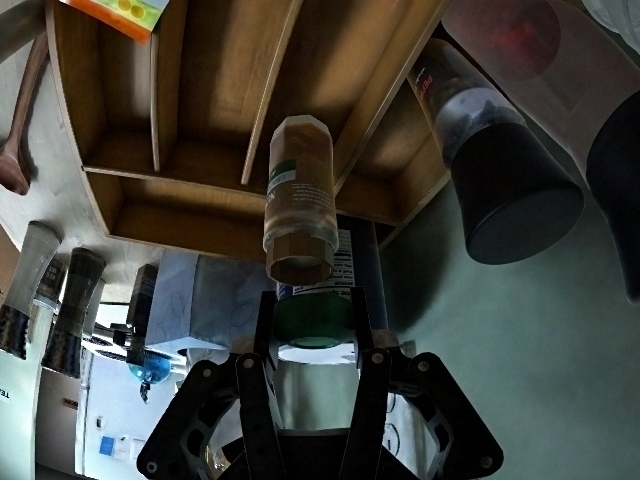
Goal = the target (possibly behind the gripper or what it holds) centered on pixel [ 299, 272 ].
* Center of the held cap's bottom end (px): (314, 308)
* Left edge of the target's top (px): (265, 272)
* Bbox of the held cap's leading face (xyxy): [274, 292, 353, 321]
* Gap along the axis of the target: 17 mm
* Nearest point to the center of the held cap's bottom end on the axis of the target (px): (299, 303)
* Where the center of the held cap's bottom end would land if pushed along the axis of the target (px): (313, 279)
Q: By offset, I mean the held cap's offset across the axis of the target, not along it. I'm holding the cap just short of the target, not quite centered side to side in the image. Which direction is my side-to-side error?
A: Rightward.
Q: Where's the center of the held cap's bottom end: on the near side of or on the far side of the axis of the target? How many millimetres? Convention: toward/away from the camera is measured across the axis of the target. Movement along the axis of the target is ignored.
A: Far side, 8 mm
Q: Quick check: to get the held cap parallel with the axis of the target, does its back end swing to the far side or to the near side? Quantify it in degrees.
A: Far side, 1.2°
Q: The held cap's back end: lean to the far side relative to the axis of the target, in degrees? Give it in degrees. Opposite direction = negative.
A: -1.2
